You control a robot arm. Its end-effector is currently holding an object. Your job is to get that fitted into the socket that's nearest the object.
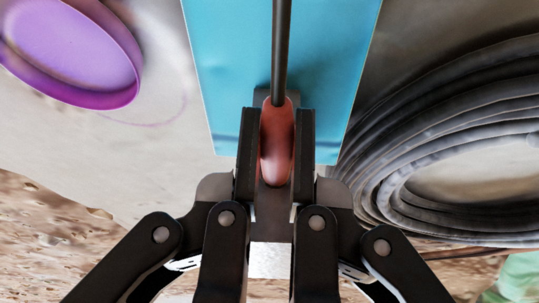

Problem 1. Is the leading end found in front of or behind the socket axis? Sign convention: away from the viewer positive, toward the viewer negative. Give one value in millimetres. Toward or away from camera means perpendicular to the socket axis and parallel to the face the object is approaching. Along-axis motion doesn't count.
-2

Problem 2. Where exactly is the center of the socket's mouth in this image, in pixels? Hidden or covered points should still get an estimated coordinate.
(275, 174)

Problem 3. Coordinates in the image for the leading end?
(275, 176)

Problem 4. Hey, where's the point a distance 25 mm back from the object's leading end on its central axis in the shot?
(276, 145)

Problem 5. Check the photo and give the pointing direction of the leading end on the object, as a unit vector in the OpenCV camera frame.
[0.00, 0.56, 0.83]

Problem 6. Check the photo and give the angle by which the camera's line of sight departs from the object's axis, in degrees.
30

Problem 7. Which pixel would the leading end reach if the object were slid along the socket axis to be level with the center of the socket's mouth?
(275, 179)

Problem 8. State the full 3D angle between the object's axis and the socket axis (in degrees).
0

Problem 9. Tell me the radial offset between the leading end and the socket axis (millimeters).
2
